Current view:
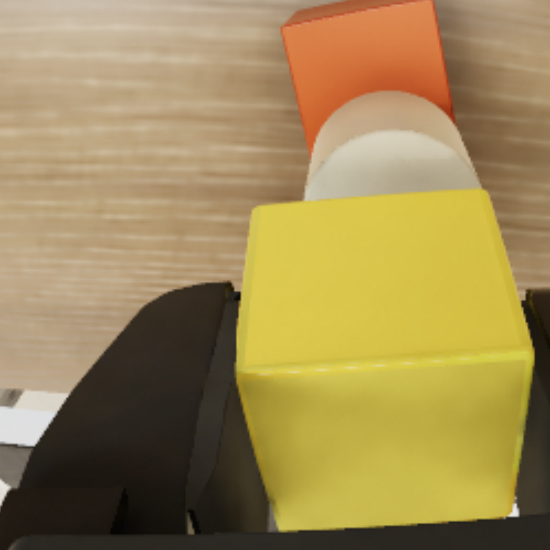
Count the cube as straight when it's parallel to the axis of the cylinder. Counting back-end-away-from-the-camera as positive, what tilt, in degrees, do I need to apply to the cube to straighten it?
-13 degrees

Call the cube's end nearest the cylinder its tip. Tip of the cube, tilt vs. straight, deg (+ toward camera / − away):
13°

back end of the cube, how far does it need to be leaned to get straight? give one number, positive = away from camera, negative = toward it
-13°

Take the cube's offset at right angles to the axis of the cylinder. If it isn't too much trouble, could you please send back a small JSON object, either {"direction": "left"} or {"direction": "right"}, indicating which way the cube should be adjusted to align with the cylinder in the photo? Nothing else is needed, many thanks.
{"direction": "right"}

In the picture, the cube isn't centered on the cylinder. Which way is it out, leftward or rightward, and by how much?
Leftward, 3.0 mm

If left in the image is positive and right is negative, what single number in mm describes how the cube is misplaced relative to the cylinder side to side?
+3.0 mm
